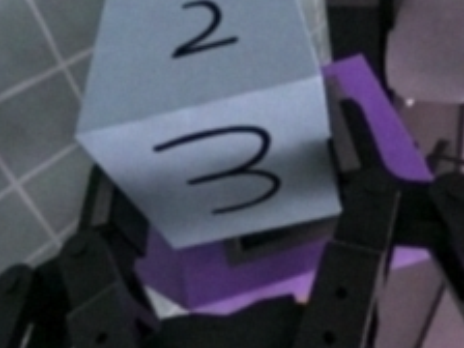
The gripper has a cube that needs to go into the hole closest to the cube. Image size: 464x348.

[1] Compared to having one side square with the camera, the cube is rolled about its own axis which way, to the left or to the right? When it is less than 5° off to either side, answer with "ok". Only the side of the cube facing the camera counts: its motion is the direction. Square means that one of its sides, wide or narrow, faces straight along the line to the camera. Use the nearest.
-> Left
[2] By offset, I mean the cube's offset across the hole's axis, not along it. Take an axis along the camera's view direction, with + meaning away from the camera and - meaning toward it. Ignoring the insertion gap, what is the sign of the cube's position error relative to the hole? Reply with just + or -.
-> -
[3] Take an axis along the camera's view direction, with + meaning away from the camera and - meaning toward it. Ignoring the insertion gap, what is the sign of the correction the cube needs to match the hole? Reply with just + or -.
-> +
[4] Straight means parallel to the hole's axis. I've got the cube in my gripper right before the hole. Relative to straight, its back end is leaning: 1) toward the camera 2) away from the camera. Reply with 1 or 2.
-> 2
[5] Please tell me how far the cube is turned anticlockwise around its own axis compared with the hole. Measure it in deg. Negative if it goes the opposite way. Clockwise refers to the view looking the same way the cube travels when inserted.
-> -6.7
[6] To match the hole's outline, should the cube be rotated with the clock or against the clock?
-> against
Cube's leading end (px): [247, 159]
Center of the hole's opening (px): [288, 160]
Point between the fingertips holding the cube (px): [227, 132]
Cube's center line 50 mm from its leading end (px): [211, 72]
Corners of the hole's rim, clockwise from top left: [207, 124], [329, 84], [387, 204], [237, 252]
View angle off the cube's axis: 39.3°
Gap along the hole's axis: 22 mm
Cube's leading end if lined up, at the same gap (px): [281, 134]
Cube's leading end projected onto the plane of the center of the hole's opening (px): [257, 182]
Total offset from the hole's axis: 19 mm
